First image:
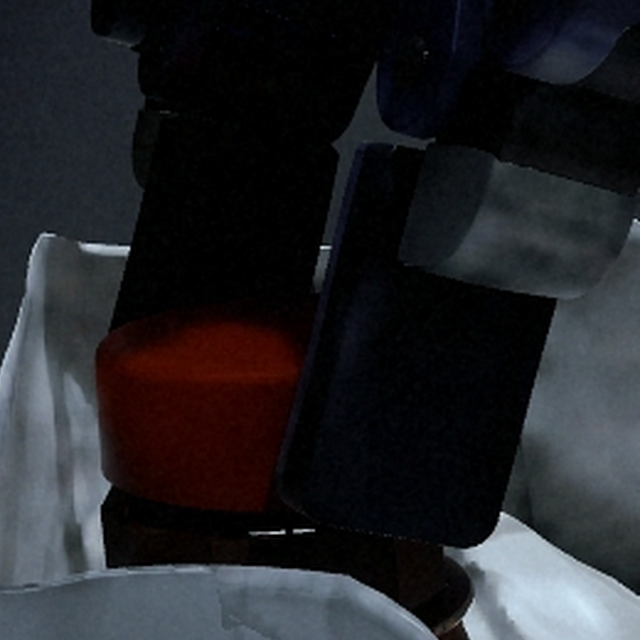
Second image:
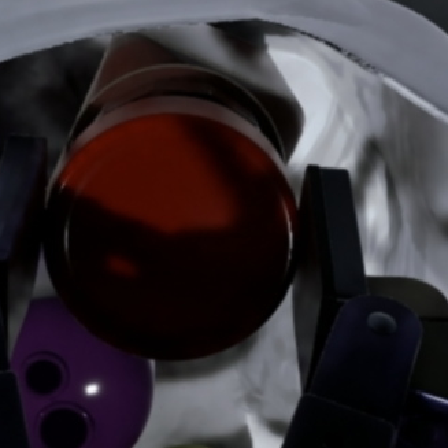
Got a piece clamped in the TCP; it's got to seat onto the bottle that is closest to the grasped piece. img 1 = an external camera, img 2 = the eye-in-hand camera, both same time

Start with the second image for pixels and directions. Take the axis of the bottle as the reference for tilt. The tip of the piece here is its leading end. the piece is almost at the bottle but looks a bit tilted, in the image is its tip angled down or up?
its tip is angled up.
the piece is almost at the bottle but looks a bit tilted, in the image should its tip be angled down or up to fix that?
its tip should be angled down.
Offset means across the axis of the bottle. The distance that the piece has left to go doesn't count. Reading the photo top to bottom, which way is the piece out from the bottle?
Toward the bottom
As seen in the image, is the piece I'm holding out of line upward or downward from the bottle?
downward
